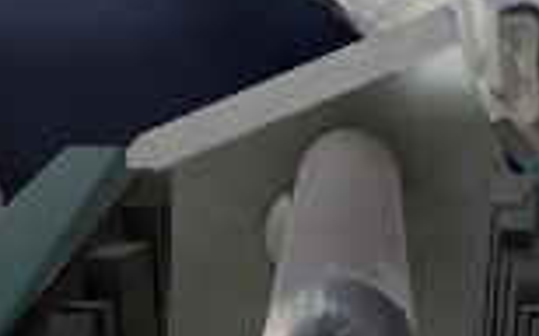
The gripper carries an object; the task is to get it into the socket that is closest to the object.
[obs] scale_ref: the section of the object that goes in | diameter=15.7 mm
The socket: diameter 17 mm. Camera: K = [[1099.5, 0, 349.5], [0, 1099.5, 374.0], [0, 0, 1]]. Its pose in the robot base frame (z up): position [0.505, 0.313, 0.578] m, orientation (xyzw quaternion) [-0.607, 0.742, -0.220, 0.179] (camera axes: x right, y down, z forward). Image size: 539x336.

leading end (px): (348, 178)
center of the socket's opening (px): (317, 235)
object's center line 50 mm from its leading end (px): (342, 290)
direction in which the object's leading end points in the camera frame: [0.01, -0.43, 0.90]
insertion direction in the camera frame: [0.02, -0.40, 0.91]
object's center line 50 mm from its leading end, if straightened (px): (338, 280)
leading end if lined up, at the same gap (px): (316, 238)
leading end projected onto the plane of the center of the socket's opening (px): (349, 175)
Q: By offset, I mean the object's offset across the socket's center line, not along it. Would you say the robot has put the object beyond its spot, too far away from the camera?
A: No
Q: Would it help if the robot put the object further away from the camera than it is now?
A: Yes
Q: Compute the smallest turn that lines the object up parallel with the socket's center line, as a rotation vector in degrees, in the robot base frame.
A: [0, 1, 0]
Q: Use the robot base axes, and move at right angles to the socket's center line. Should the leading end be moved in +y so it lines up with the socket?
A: yes
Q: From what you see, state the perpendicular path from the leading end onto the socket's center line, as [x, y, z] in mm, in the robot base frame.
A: [-4.2, 6.2, -8.4]
